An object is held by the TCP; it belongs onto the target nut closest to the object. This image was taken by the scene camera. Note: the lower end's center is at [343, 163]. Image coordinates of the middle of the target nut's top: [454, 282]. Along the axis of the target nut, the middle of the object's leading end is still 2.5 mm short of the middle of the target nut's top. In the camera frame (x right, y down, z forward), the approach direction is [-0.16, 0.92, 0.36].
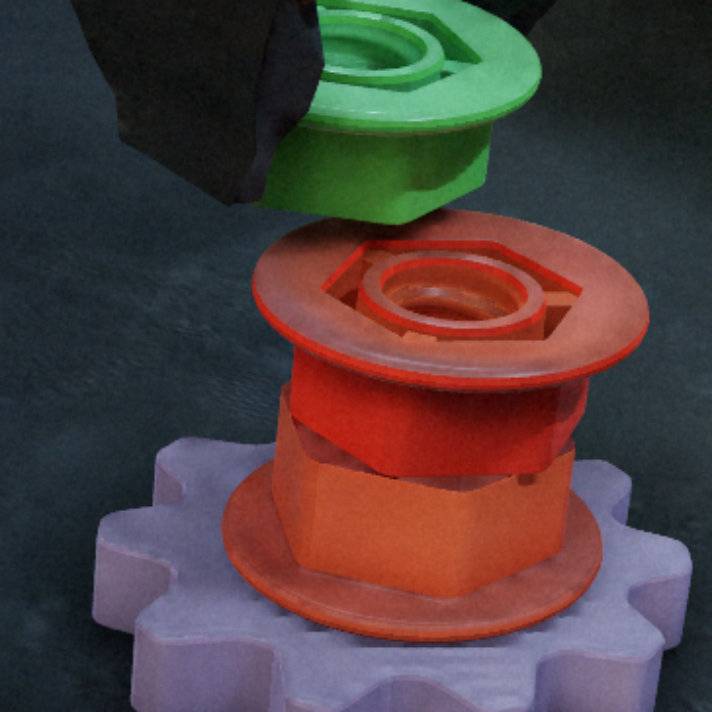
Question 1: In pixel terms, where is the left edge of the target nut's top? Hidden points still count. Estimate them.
[252, 262]
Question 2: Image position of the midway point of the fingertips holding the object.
[305, 122]
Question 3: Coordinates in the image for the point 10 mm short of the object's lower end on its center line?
[353, 66]
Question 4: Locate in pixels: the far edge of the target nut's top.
[458, 204]
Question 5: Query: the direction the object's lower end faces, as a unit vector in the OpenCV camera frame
[-0.17, 0.90, 0.40]
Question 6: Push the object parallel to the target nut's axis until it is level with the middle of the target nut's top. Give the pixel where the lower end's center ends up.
[341, 188]
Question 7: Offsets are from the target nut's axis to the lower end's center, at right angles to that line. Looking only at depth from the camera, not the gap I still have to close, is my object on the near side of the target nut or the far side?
It's on the far side.
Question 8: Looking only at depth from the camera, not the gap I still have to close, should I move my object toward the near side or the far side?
Toward the near side.
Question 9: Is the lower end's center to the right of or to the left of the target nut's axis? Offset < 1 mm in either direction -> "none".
left
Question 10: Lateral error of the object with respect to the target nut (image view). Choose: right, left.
Left
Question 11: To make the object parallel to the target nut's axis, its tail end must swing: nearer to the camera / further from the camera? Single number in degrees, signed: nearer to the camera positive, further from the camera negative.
-2
